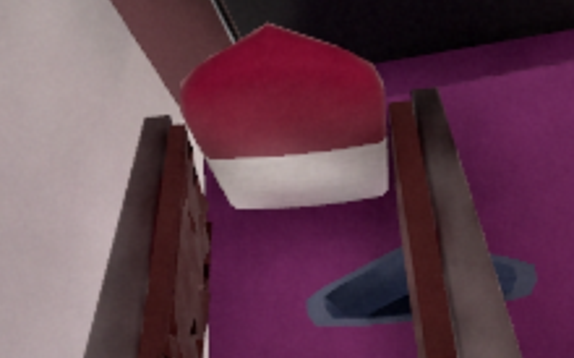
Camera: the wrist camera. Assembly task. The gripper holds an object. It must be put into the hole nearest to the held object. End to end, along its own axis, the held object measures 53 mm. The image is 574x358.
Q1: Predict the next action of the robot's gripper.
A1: Tilt the object's tail end 12° left and 3° up in the image, pivoting on its leading end. Move the object 14.7 mm right and 13.5 mm down in the image. Then guide it straight in.
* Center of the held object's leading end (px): (308, 190)
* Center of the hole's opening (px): (416, 279)
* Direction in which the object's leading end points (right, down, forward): [0.11, 0.44, 0.89]
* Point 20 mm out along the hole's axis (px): (384, 239)
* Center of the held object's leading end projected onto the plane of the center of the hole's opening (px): (319, 202)
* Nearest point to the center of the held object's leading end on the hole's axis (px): (408, 269)
